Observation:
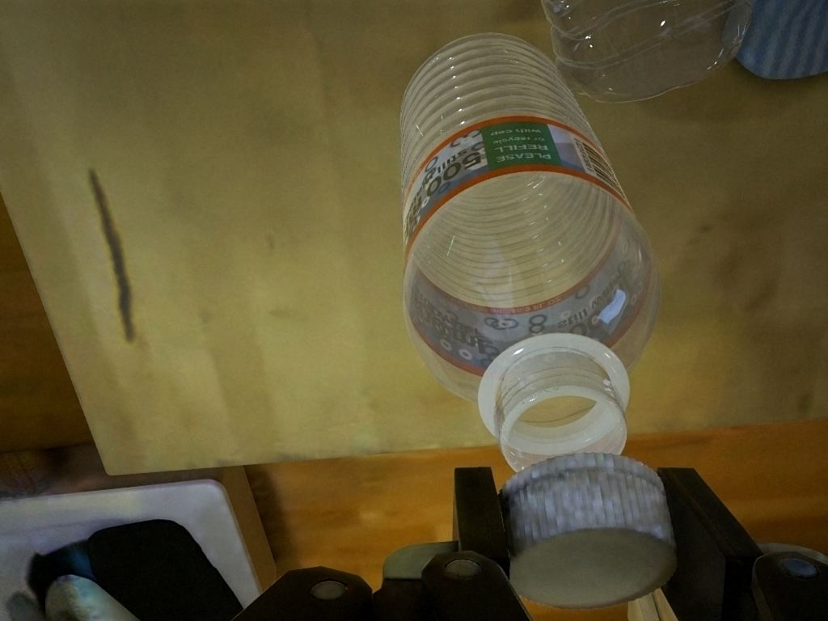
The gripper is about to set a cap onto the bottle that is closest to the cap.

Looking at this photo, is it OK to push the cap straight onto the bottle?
Not yet. Tilt the cap's rear end 3 degrees to the right and 13 degrees nearer to the camera, pivoting on its leading end. Then guide it straight on.

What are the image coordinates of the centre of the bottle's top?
(563, 440)

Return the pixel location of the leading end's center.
(578, 498)

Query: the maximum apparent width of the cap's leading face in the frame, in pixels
168 px

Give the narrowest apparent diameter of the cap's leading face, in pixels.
89 px

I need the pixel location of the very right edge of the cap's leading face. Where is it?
(663, 486)

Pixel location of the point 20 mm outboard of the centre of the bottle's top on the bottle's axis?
(580, 513)

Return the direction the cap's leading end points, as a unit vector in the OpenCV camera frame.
[-0.01, -0.72, 0.70]

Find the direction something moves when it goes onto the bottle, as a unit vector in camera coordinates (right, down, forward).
[-0.01, -0.53, 0.85]

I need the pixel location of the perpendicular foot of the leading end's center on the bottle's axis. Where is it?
(577, 500)
